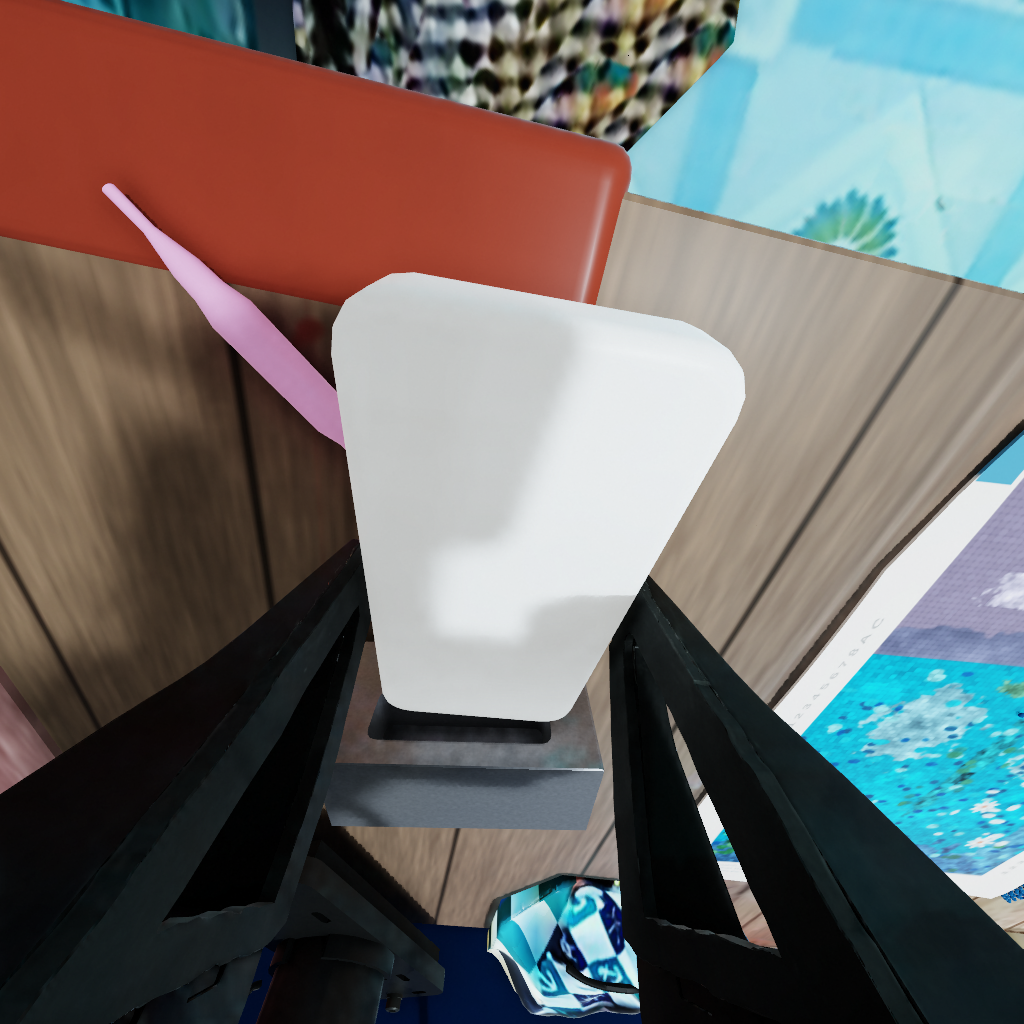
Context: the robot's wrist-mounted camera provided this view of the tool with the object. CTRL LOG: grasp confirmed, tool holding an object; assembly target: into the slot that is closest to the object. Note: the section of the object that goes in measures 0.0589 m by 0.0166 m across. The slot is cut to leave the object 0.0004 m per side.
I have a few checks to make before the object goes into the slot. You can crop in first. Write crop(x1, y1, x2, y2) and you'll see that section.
crop(160, 330, 770, 940)
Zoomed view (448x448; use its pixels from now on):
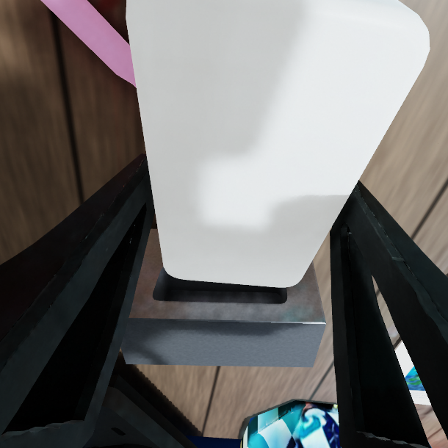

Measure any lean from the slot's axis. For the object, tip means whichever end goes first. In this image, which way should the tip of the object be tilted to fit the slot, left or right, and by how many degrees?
Right, 4 degrees

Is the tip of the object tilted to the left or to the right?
The tip is tilted to the left.
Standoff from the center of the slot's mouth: 7.9 mm
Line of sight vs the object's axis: 24°
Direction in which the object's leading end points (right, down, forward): [-0.15, 0.75, 0.64]
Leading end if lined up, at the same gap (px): (222, 272)

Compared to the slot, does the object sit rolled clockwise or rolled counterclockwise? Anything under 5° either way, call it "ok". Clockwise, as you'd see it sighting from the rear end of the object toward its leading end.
ok
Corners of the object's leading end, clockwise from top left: (182, 245), (286, 255), (288, 289), (174, 280)
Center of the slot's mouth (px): (222, 283)
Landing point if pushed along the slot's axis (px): (233, 277)

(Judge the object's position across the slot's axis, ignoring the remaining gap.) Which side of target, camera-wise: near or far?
Far.

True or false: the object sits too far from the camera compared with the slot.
True

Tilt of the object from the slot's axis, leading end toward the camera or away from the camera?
Away

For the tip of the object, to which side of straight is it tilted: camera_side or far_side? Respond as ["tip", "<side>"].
["tip", "far_side"]
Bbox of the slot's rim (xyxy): [150, 264, 288, 304]
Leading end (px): (233, 267)

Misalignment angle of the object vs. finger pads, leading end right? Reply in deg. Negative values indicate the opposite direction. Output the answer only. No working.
0
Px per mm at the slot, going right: 2.2
